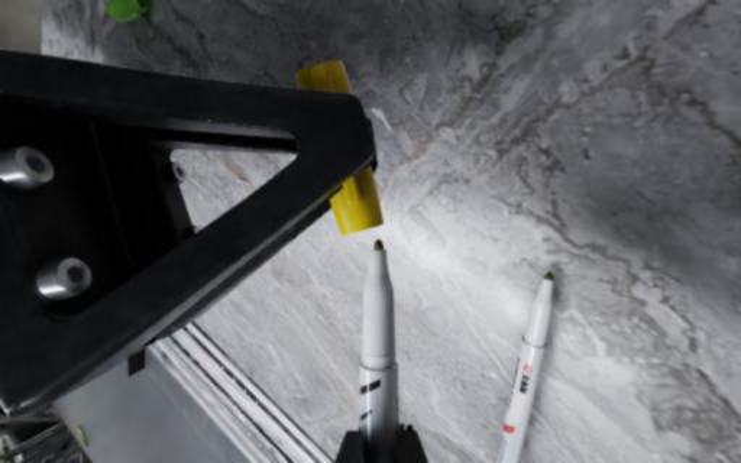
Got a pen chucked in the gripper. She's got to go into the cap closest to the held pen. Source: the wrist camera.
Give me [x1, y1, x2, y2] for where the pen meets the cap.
[300, 200, 450, 350]
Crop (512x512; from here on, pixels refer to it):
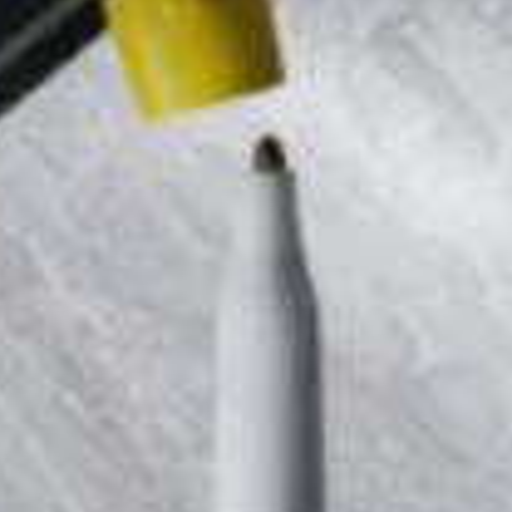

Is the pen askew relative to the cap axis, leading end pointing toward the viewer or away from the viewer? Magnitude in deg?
4° away

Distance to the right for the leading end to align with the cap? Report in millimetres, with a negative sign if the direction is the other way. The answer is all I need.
-3.3

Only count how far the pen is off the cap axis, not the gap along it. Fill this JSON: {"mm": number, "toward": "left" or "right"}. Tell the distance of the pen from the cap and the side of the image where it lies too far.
{"mm": 3.3, "toward": "right"}
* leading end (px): (268, 134)
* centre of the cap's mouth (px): (214, 102)
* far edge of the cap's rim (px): (215, 100)
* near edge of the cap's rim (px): (214, 105)
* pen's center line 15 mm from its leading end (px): (269, 329)
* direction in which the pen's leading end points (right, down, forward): [0.00, -1.00, 0.03]
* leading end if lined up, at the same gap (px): (227, 151)
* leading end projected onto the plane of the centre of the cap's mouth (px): (256, 89)
